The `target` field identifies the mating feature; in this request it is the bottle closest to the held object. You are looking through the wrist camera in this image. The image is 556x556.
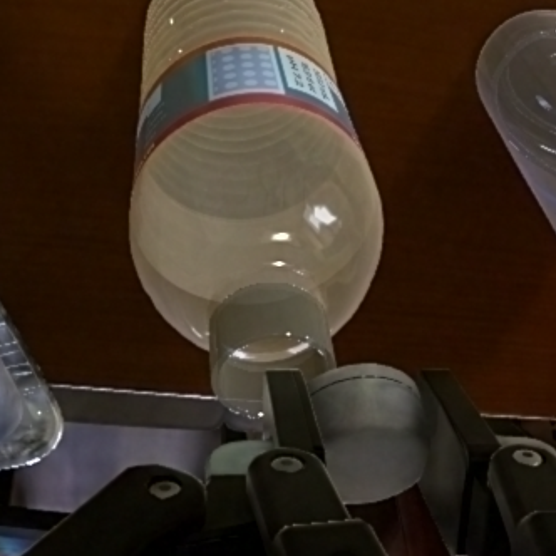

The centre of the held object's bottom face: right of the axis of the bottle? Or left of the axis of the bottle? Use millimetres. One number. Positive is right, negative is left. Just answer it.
15.3
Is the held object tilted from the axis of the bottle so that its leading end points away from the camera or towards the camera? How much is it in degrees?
towards, 1 degree
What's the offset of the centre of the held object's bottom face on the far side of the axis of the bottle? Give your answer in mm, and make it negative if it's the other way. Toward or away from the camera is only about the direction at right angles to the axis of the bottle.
3.2
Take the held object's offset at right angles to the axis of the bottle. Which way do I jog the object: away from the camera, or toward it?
toward
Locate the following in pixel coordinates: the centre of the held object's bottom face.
(355, 407)
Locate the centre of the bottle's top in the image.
(274, 379)
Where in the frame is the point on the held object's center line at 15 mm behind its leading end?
(366, 467)
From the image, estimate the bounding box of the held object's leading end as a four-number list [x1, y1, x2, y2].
[289, 362, 419, 448]
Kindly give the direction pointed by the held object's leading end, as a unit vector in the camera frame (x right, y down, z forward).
[-0.06, -0.68, 0.73]
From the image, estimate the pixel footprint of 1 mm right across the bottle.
4.9
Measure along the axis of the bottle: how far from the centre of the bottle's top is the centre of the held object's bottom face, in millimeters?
8.5 mm
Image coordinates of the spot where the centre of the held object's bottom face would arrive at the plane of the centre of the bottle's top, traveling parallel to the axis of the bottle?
(348, 377)
